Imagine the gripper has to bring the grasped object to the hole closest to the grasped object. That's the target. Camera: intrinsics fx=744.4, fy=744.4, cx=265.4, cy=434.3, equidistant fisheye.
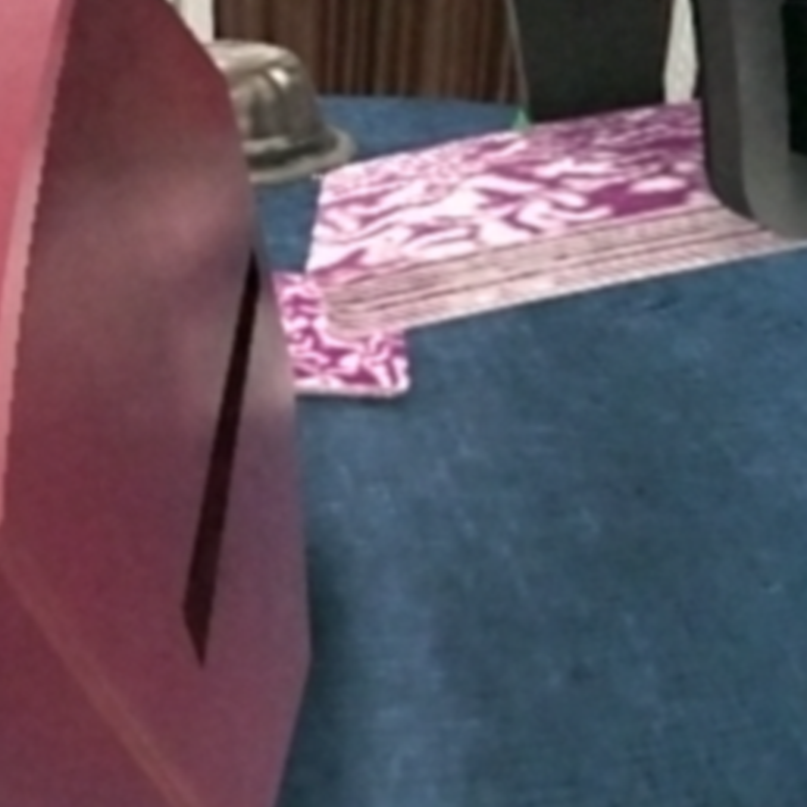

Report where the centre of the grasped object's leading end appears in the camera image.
[319, 229]
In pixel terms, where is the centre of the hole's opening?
[233, 393]
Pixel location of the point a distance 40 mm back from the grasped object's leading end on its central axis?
[654, 160]
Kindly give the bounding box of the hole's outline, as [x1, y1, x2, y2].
[183, 246, 259, 668]
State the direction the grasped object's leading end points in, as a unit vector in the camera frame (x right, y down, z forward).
[-0.95, 0.20, 0.22]
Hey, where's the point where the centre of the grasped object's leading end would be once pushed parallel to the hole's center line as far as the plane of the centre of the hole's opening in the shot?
[232, 243]
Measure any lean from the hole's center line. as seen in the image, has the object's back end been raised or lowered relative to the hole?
it's been raised.
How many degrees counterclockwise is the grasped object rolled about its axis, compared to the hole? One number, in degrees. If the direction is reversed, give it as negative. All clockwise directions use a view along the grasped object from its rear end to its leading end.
-10
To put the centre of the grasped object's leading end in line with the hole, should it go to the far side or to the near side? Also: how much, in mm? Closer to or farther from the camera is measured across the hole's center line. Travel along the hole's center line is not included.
near side, 11.5 mm
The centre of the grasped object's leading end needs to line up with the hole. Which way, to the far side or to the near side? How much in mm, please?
near side, 11.5 mm
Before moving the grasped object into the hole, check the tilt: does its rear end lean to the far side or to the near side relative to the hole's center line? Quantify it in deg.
near side, 1°
